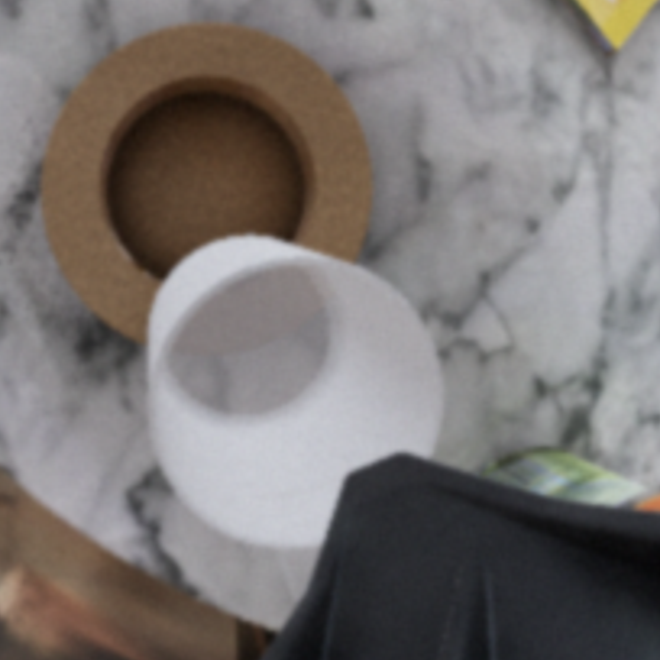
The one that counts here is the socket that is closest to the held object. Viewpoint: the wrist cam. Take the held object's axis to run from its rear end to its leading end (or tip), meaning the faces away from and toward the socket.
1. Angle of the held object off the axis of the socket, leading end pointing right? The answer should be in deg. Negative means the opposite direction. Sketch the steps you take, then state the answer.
Leading end at (248, 335)
30 mm back along its center line: (276, 377)
If it were straight, that would be at (265, 355)
The difference has a component of 10.8 px right
At about 5.73 px/mm, that's 10.8 / 5.73 = 1.9 mm
Its rear end leans asin(1.9 / 30) = 4° that way, so its leading end points left
=> -4
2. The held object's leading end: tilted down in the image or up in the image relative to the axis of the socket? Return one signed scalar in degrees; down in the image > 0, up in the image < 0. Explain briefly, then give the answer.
Leading end at (248, 335)
30 mm back along its center line: (276, 377)
If it were straight, that would be at (265, 355)
The difference has a component of 22.7 px down in the image
At about 5.71 px/mm, that's 22.7 / 5.71 = 4.0 mm
Its rear end leans asin(4.0 / 30) = 8° that way, so its leading end points up in the image
=> -8
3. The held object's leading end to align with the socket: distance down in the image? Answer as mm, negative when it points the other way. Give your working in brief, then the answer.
Leading end at (248, 335), socket at (208, 182)
Gap along the axis ≈ 3.3 mm
Pushed straight in, it lands at (246, 333)
Its miss has a component of 151.9 px down in the image
Scale that way ≈ 4.46 px/mm
Offset = 151.9 / 4.46 = 34.1 mm
=> -34.1
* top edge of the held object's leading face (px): (249, 236)
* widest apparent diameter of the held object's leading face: 192 px
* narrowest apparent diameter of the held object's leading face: 185 px
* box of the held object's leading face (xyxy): [150, 237, 340, 424]
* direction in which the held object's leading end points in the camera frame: [-0.41, -0.13, 0.90]
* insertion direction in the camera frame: [-0.35, 0.01, 0.94]
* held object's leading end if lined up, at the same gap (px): (208, 180)
